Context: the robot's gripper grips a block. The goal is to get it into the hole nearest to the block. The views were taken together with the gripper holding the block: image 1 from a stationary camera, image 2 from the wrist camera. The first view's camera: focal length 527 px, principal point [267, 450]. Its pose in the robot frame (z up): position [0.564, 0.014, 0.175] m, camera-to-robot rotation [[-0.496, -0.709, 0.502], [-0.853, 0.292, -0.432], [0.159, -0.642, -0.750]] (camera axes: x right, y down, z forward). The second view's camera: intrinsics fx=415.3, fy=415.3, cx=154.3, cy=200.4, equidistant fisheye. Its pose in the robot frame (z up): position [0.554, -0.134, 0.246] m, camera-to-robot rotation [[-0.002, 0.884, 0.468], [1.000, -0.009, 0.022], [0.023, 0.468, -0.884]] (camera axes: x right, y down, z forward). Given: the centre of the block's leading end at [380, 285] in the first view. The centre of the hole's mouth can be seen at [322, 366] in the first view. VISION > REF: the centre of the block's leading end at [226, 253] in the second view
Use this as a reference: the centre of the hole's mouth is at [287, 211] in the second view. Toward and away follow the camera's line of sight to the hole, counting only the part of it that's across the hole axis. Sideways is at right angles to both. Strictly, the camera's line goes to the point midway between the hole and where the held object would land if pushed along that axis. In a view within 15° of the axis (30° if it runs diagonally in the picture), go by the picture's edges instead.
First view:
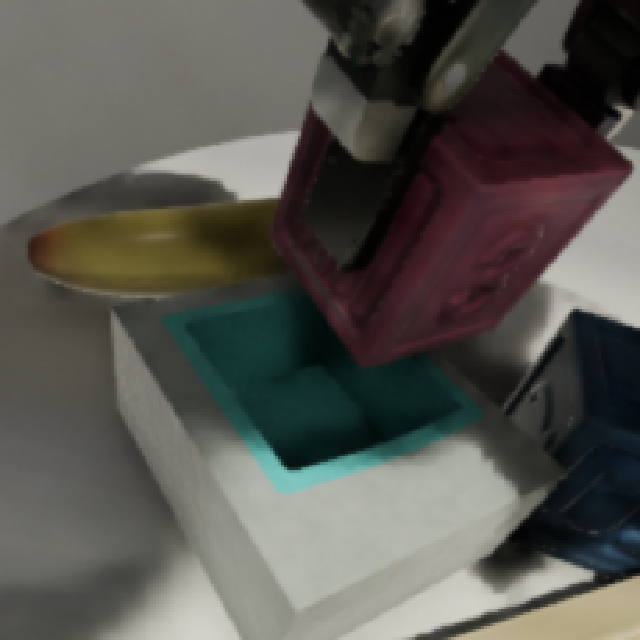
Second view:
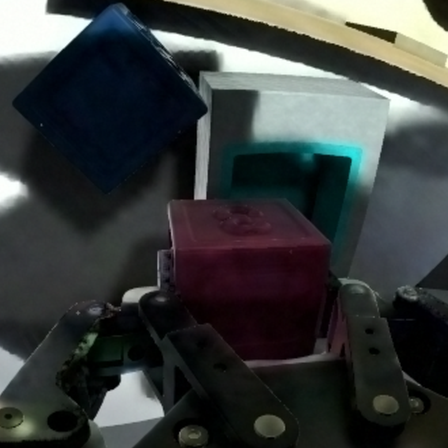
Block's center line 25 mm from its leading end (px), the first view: [422, 212]
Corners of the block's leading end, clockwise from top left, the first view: [265, 237], [396, 218], [492, 332], [360, 373]
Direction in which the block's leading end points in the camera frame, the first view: [-0.26, 0.50, 0.83]
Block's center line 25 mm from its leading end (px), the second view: [236, 279]
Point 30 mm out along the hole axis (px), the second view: [308, 247]
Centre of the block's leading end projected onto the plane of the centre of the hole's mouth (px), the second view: [222, 242]
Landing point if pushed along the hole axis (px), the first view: [370, 312]
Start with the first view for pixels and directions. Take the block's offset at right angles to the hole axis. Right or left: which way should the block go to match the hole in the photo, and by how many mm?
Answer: Left, 8.3 mm
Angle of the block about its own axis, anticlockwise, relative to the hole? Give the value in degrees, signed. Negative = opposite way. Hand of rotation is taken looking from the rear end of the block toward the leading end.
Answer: 1
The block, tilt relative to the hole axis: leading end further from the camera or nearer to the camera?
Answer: Further
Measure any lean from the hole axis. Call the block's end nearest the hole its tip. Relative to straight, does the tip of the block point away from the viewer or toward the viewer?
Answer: away
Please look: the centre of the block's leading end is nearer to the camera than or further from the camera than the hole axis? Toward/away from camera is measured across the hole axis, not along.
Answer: Further
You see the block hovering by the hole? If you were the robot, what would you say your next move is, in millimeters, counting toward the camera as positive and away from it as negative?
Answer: +32.8 mm
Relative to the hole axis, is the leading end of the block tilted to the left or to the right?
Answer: Left
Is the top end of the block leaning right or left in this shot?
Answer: Right.
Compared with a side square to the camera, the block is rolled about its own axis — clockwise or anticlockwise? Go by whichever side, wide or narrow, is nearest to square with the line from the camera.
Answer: Clockwise
